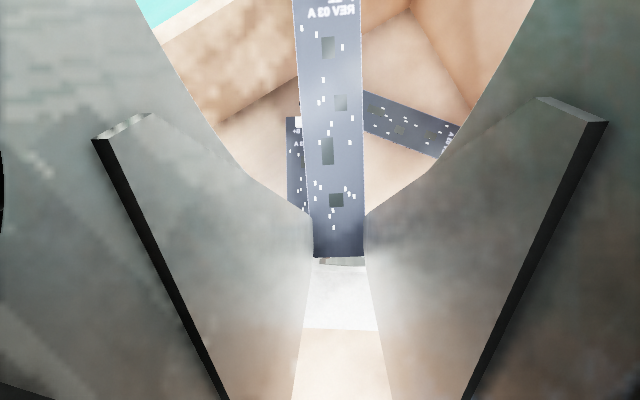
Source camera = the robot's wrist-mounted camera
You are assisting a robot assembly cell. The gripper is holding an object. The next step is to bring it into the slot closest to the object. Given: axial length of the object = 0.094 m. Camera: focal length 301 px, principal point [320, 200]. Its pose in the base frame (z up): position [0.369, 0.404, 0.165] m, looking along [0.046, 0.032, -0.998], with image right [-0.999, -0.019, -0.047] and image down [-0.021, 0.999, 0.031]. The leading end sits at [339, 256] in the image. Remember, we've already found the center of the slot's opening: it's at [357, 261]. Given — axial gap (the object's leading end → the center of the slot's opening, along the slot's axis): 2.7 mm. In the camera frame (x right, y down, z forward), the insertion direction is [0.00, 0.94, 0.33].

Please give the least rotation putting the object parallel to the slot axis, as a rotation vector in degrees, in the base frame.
[-2, -1, -4]

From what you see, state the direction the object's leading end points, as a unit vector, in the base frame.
[-0.07, 0.96, -0.26]

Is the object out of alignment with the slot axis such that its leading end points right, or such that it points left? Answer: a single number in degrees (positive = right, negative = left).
4.1

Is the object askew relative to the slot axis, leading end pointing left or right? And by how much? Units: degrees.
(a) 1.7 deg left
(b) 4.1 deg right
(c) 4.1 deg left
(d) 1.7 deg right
b

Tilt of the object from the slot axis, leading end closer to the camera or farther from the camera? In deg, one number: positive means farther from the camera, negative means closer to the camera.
-2.2

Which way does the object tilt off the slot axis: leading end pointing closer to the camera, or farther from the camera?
closer

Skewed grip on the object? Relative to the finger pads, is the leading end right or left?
right

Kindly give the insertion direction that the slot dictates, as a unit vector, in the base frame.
[0.00, 0.95, -0.30]

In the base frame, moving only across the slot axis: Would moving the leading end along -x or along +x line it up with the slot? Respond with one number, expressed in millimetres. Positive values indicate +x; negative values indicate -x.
-7.1

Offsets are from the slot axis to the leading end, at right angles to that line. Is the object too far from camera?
No

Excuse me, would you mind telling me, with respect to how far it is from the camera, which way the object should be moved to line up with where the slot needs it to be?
Farther from the camera

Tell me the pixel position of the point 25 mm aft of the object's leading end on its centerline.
[335, 191]

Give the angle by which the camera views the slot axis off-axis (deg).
59.5

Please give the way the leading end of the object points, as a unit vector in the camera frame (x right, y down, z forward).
[0.06, 0.96, 0.29]

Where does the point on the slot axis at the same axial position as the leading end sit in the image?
[358, 255]

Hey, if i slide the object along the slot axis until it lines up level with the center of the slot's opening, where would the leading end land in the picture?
[338, 262]
